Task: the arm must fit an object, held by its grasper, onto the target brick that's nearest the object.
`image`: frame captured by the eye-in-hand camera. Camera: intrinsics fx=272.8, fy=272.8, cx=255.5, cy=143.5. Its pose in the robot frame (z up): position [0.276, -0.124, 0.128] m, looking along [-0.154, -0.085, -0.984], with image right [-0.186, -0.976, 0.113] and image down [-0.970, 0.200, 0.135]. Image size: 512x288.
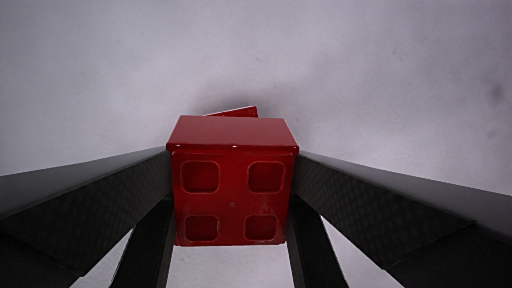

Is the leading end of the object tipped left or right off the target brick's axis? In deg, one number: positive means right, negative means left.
1

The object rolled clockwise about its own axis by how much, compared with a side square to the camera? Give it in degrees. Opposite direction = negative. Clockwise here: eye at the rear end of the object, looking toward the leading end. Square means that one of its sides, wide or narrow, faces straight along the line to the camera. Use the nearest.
3

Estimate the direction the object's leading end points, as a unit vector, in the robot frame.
[0.30, -0.07, -0.95]

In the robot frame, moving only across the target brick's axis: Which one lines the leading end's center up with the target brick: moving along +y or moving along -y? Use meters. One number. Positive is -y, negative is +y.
-0.0019

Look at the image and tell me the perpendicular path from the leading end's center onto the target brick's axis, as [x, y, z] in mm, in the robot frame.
[0.2, 1.9, 0.0]

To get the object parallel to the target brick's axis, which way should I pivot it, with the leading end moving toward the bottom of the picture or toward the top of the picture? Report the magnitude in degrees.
down, 18°

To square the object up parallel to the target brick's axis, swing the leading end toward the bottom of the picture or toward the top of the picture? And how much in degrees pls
down, 18°

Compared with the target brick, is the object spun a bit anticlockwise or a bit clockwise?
clockwise

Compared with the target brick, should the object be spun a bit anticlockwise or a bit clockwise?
anticlockwise

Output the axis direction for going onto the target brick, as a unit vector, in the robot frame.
[0.00, 0.00, -1.00]

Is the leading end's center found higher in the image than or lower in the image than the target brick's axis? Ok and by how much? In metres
higher, 0.0001 m

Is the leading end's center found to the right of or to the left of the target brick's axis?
right

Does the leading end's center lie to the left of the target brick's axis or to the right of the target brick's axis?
right

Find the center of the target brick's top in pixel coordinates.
(225, 152)

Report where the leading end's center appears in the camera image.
(231, 162)

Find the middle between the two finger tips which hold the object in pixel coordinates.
(231, 168)

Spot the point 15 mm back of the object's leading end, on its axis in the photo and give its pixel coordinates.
(232, 190)

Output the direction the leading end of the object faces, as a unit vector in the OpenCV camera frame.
[-0.09, -0.43, 0.90]

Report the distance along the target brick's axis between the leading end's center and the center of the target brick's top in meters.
Hard to tell from nearly end-on: probably 0.0130 to 0.0250 m. A side view would help.

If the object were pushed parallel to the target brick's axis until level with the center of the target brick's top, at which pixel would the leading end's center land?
(230, 152)

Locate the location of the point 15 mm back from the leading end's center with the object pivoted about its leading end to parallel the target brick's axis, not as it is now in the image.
(233, 174)
